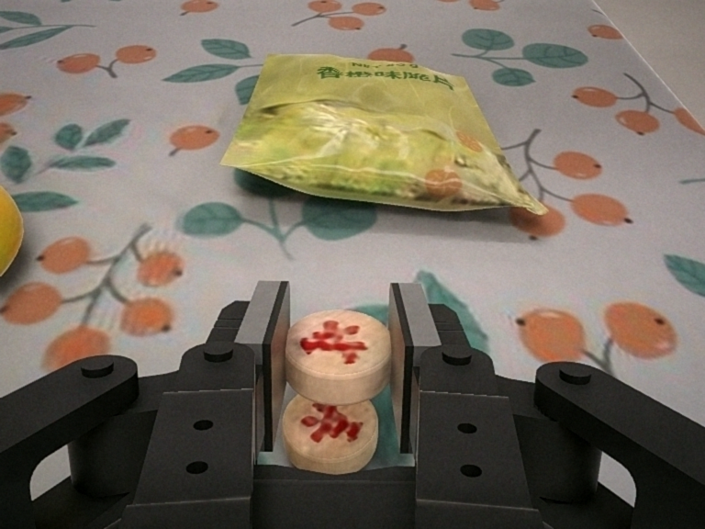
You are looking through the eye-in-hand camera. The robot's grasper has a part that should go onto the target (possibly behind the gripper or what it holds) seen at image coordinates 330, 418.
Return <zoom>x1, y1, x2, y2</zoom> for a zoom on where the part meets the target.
<zoom>200, 249, 480, 529</zoom>
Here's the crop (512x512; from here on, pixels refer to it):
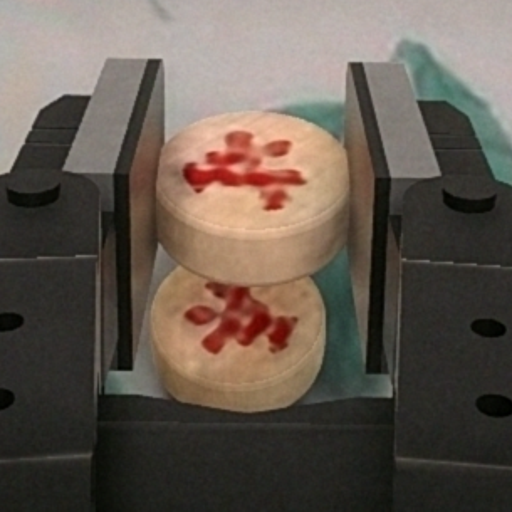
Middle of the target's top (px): (237, 309)
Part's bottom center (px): (252, 225)
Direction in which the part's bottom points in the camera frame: [-0.02, 0.86, 0.51]
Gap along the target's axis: 24 mm
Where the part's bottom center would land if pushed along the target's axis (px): (252, 342)
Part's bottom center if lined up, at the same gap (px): (236, 192)
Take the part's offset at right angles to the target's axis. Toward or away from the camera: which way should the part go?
Away from the camera
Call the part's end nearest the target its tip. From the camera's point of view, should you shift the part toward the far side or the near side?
The far side
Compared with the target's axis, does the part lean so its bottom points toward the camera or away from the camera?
Toward
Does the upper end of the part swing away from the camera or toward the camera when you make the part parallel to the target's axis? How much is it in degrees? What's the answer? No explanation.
Toward, 9 deg
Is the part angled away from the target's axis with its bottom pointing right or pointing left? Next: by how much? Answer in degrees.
0 deg
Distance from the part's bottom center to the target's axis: 6 mm
